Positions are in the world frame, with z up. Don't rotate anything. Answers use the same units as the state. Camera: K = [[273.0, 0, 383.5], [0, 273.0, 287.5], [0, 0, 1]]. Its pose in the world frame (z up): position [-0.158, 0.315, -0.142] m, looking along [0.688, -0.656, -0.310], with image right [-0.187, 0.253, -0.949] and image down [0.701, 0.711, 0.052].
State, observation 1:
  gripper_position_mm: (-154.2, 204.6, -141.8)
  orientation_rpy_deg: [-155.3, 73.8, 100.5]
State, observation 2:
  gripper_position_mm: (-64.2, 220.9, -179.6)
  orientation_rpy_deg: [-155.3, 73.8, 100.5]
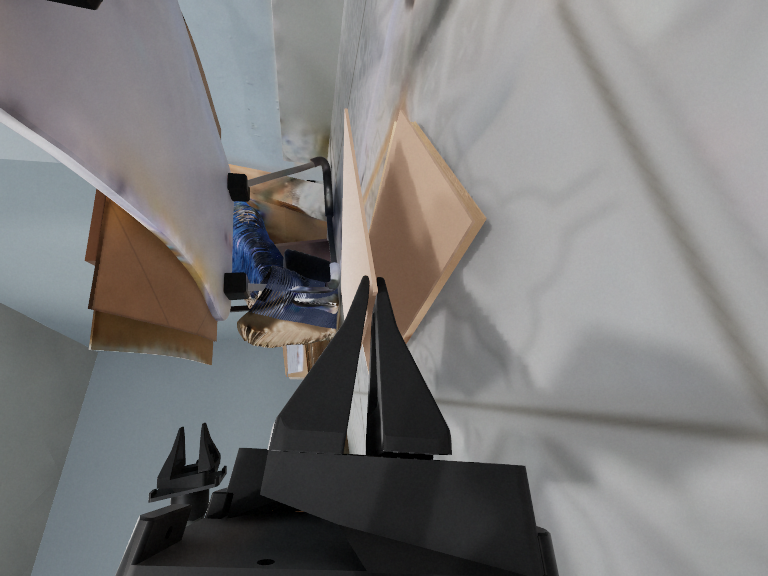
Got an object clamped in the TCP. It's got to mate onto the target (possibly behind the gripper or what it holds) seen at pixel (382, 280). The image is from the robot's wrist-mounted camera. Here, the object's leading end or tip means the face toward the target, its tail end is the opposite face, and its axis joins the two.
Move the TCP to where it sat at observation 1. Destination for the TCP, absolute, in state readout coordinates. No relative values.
(-154.2, 204.6, -141.8)
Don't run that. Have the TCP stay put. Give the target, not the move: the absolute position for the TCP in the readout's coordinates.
(-64.2, 220.9, -179.6)
